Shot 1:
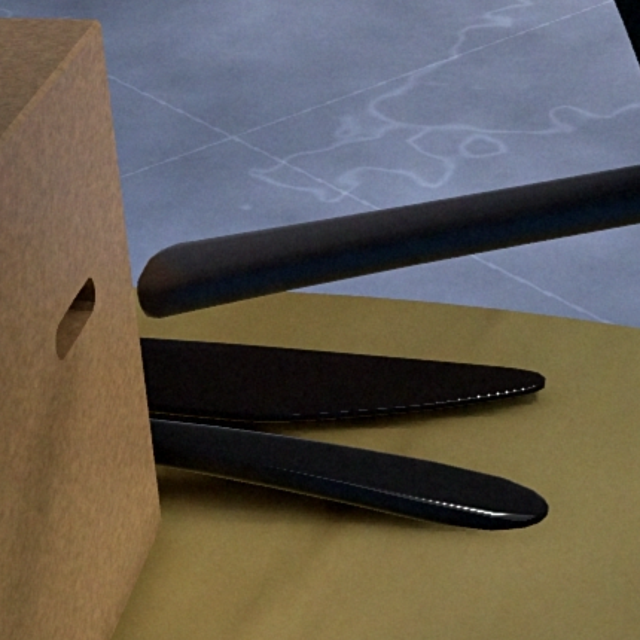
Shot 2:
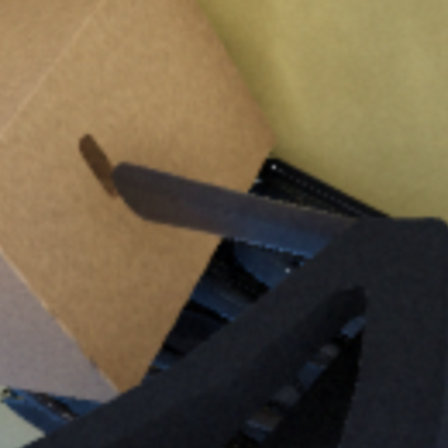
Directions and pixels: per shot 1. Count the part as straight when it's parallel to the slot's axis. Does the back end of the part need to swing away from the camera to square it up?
Yes

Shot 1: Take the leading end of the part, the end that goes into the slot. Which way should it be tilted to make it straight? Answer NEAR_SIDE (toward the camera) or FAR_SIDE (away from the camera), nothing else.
NEAR_SIDE

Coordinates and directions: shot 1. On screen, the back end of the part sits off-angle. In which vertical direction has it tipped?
Up

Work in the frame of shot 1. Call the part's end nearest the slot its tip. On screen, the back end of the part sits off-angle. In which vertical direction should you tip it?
Down

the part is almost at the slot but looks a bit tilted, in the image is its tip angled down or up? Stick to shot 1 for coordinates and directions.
its tip is angled down.

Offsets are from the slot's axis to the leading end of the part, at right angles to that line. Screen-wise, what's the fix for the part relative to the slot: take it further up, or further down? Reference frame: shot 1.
Take it further down on the screen.

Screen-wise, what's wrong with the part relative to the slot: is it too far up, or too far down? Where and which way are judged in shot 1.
It's too far up on the screen.

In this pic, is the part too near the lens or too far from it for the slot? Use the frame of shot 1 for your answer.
Too near
